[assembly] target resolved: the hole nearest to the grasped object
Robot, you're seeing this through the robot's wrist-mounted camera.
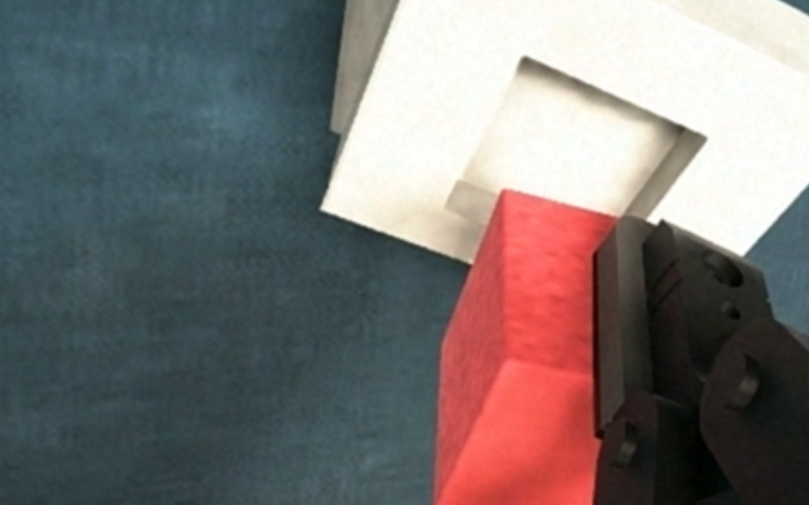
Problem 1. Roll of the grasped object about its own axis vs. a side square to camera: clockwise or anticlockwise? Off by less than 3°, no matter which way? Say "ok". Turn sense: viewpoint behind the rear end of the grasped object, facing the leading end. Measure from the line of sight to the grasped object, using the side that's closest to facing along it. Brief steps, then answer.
Across its leading end, its midline runs from [468, 271] to [667, 317]
Square to the camera, that would run from [466, 305] to [677, 284]
So it's rolled about 25° clockwise
So: Clockwise
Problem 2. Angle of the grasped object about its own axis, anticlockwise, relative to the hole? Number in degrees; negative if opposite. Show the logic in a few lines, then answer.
Across its leading end, its midline runs from [468, 271] to [667, 317]
Matched to the hole, that would run from [473, 262] to [661, 325]
So it's rolled about 7° anticlockwise
So: 7
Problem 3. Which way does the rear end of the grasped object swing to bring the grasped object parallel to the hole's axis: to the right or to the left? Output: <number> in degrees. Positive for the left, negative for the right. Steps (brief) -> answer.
Leading end at [571, 295]
30 mm back along its center line: [585, 439]
If it were straight, that would be at [571, 445]
The difference has a component of 13.4 px to the right
At about 7.06 px/mm, that's 13.4 / 7.06 = 1.9 mm
Its rear end leans asin(1.9 / 30) = 4° that way, so its leading end points to the left
So: 4
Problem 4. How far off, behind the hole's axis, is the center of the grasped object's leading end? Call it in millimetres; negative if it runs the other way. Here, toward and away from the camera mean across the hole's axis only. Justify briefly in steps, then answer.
Leading end at [571, 295], hole at [570, 174]
Gap along the axis ≈ 32.4 mm
Pushed straight in, it lands at [570, 173]
Its miss has a component of 1.3 px toward the viewer
Scale that way ≈ 4.25 px/mm
Offset = 1.3 / 4.25 = 0.3 mm
So: -0.3
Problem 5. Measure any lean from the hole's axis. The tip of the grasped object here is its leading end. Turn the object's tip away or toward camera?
toward
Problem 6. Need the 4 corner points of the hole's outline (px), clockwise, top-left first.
[522, 54], [709, 137], [607, 271], [442, 208]
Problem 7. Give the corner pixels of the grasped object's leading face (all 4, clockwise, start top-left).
[502, 185], [716, 240], [626, 382], [440, 344]
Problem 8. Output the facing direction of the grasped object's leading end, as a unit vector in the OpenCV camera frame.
[-0.03, -0.72, 0.69]
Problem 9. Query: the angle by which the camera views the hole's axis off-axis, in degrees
38°
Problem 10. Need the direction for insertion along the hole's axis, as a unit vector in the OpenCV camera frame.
[0.04, -0.75, 0.66]
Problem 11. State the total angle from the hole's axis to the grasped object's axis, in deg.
4°
